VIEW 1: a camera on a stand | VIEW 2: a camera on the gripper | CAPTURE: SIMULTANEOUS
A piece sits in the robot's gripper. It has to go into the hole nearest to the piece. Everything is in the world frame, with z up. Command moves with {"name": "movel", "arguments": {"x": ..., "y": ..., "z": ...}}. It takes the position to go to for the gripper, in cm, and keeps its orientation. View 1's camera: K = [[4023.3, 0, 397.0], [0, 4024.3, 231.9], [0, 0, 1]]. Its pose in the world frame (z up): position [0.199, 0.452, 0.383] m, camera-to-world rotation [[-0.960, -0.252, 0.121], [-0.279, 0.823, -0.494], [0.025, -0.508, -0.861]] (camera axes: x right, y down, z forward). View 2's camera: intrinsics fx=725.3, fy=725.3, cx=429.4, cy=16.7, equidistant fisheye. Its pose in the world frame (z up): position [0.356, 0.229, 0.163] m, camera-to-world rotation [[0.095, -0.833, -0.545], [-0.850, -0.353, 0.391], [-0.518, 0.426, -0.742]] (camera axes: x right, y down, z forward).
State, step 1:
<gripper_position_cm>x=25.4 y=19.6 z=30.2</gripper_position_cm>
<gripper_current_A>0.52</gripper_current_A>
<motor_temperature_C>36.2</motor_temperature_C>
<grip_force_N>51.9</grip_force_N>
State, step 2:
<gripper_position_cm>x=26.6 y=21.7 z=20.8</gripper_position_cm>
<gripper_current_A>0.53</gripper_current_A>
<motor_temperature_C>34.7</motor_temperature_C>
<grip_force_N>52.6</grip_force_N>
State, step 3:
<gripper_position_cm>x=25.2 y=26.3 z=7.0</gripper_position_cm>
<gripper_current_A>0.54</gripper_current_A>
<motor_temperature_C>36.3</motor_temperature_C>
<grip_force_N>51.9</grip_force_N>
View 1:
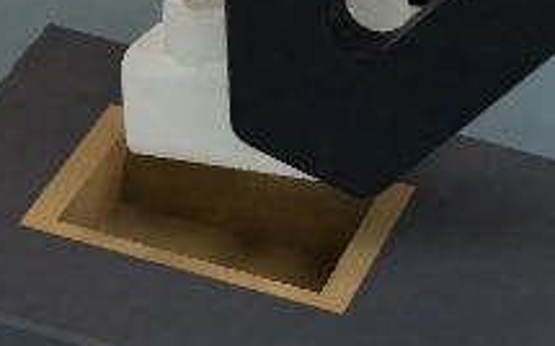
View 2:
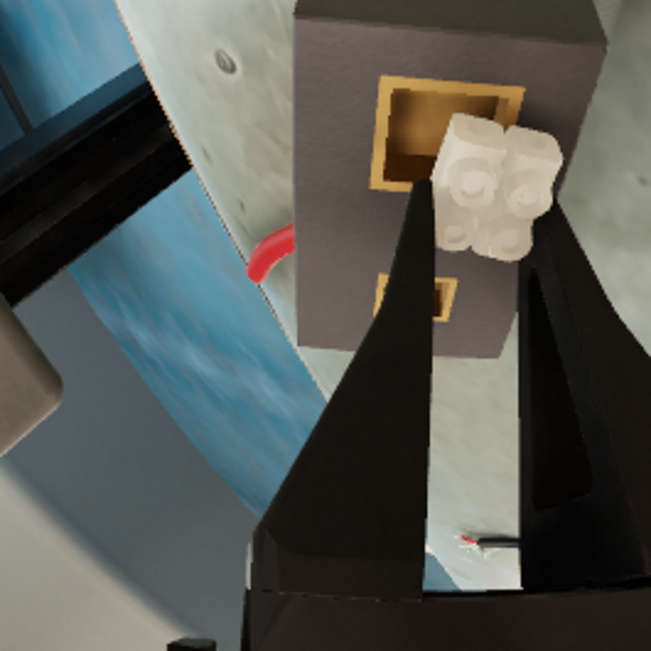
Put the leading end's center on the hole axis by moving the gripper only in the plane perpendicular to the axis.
{"name": "movel", "arguments": {"x": 25.6, "y": 27.0, "z": 7.4}}

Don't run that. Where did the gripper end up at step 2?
x=26.6 y=21.7 z=20.8

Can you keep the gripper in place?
{"name": "movel", "arguments": {"x": 25.2, "y": 26.3, "z": 7.0}}

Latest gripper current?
0.54 A
